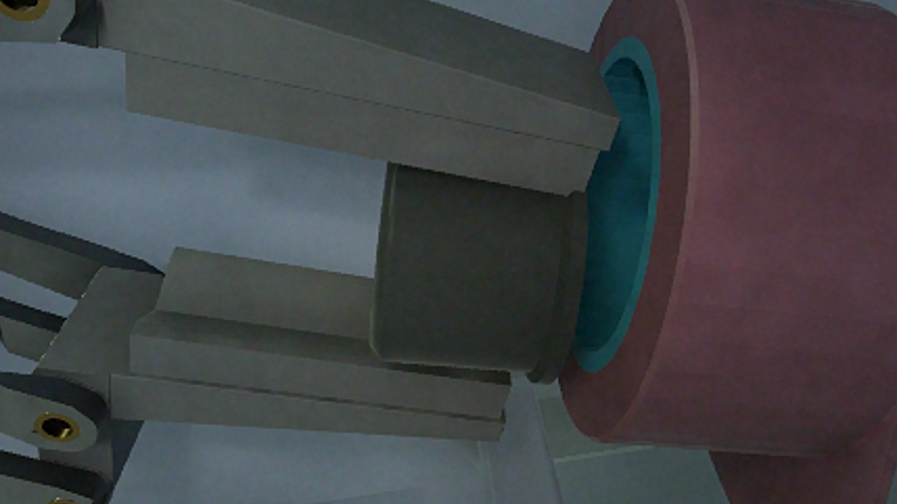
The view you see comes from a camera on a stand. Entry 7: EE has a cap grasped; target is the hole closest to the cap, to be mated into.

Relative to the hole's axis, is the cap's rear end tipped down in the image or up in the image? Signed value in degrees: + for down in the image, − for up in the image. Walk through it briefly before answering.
Leading end at x=554, y=256
20 mm back along its center line: x=422, y=243
If it were straight, that would be at x=422, y=242
The difference has a component of 0.8 px down in the image
At about 6.77 px/mm, that's 0.8 / 6.77 = 0.1 mm
Its rear end leans asin(0.1 / 20) = 0° that way
So: 0
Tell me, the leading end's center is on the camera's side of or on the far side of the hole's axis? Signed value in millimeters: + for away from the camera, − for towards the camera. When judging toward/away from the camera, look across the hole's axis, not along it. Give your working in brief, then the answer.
Leading end at x=554, y=256, hole at x=600, y=204
Gap along the axis ≈ 4.7 mm
Pushed straight in, it lands at x=585, y=260
Its miss has a component of 9.4 px away from the camera
Scale that way ≈ 1.72 px/mm
Offset = 9.4 / 1.72 = 5.5 mm
So: 5.5
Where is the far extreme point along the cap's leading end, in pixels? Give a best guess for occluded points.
x=533, y=250
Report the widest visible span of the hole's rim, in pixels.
296
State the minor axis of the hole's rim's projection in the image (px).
79
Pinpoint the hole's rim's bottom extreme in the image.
x=584, y=349
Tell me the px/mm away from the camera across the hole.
1.8
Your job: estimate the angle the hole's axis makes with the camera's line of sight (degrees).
75
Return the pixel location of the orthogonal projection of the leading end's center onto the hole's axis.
x=569, y=200
